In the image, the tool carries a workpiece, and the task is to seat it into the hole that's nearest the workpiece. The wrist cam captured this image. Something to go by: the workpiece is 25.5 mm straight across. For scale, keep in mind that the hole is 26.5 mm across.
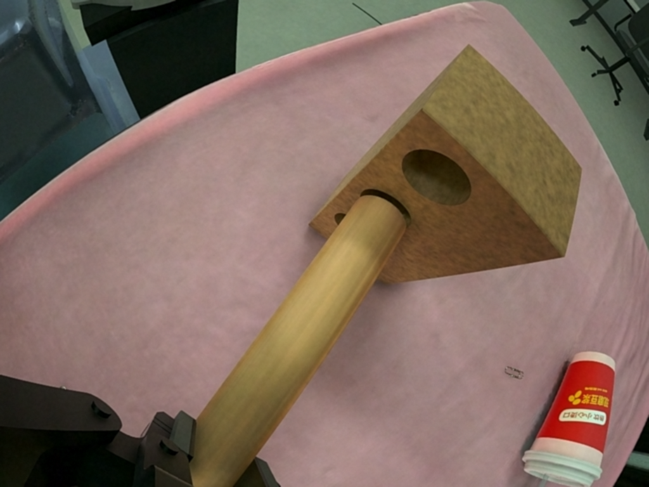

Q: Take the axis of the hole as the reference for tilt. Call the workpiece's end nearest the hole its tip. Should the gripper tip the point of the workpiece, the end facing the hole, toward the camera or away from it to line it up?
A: Toward the camera
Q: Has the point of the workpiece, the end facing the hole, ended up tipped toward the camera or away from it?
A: Away from it
